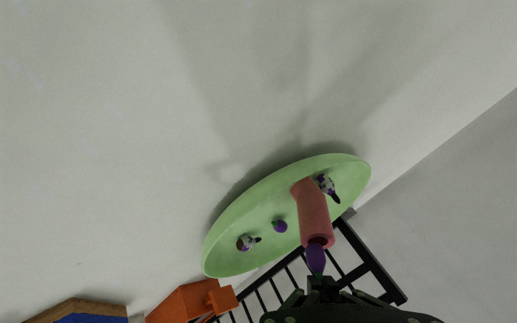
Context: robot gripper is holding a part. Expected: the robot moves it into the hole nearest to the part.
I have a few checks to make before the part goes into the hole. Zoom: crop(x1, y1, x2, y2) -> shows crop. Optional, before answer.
crop(270, 200, 370, 300)
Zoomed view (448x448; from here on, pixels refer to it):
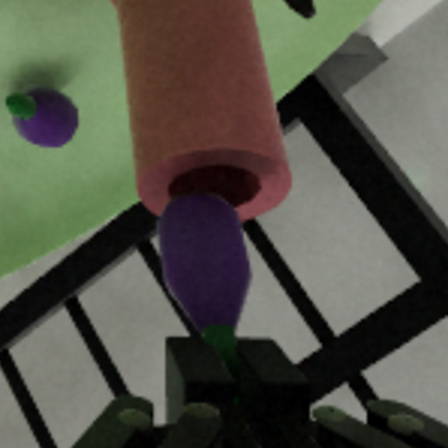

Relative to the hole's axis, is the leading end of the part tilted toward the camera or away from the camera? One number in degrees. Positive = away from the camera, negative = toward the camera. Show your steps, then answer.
If it were straight, the part would be seen about 62° from end-on
It's seen about 61° from end-on
Its tail end leans 62 - 61 = 1° toward the camera, so its leading end points away from the camera
Answer: 1

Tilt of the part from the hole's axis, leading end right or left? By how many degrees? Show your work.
Leading end at x=194, y=205
20 mm back along its center line: x=214, y=313
If it were straight, that would be at x=211, y=314
The difference has a component of 3.7 px right
At about 5.94 px/mm, that's 3.7 / 5.94 = 0.6 mm
Its tail end leans asin(0.6 / 20) = 2° that way, so its leading end points left
Answer: 2° left

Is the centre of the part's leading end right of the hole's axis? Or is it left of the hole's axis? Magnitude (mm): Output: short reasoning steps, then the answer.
Leading end at x=194, y=205, hole at x=214, y=188
Gap along the axis ≈ 3.1 mm
Pushed straight in, it lands at x=192, y=189
Its miss has a component of 21.5 px left
Scale that way ≈ 5.42 px/mm
Offset = 21.5 / 5.42 = 4.0 mm
Answer: 4.0 mm left

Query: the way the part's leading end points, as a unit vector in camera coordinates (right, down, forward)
[0.01, -0.65, 0.76]

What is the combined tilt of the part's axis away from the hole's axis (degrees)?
2

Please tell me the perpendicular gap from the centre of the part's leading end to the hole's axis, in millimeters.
4.0
